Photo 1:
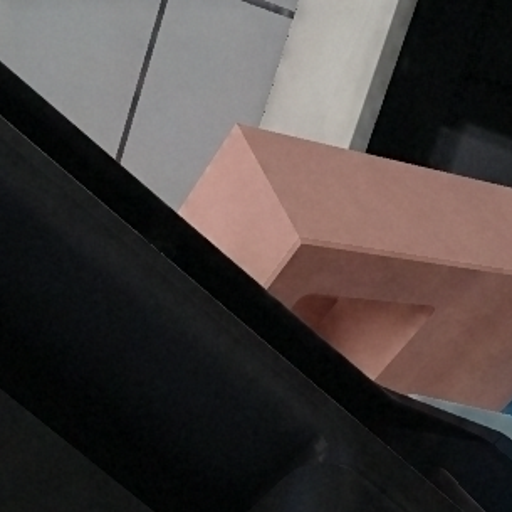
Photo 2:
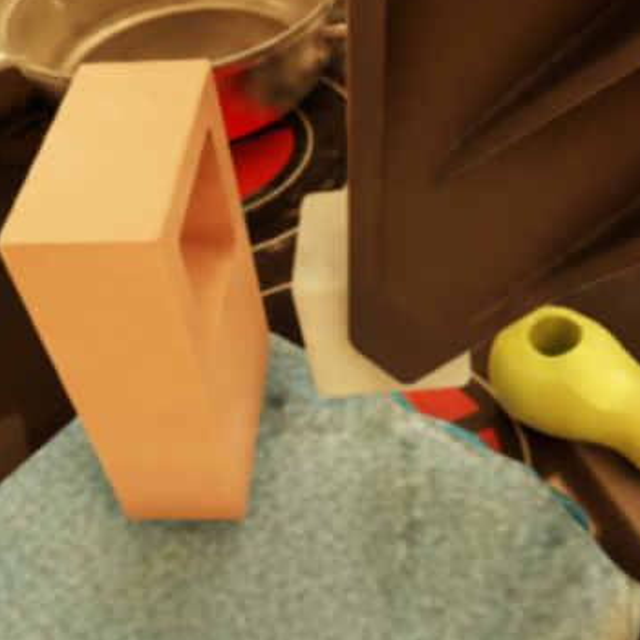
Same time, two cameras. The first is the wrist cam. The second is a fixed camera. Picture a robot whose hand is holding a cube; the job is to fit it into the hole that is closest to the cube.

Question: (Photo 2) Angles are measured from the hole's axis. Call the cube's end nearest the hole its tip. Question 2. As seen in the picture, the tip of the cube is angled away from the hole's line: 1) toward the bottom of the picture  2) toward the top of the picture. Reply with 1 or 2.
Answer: 1
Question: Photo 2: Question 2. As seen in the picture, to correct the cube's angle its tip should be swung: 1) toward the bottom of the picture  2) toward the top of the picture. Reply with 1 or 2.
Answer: 2
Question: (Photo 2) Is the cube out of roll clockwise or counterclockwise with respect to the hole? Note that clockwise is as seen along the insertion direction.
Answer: Clockwise
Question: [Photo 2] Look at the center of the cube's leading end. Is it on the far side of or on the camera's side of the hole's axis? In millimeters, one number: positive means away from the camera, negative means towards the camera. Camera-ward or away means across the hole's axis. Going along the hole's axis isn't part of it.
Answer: +5.6
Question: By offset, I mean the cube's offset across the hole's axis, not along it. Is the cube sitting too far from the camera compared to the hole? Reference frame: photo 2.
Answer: Yes
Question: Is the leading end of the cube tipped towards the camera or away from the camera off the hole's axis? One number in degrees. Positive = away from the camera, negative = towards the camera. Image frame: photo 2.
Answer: +1
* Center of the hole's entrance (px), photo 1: (322, 363)
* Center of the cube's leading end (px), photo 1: (408, 455)
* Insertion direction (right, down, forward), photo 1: [-0.41, -0.74, 0.53]
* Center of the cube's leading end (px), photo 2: (308, 294)
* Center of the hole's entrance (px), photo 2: (210, 241)
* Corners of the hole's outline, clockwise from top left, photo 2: (209, 122), (236, 239), (211, 361), (177, 242)
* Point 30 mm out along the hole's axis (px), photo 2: (406, 237)
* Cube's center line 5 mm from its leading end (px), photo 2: (340, 291)
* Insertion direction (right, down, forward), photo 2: [-1.00, 0.02, 0.10]
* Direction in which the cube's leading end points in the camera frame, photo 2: [-0.99, 0.10, 0.12]
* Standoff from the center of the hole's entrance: 14.3 mm
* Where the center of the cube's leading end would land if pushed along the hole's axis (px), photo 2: (219, 295)
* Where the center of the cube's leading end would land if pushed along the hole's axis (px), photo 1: (364, 375)
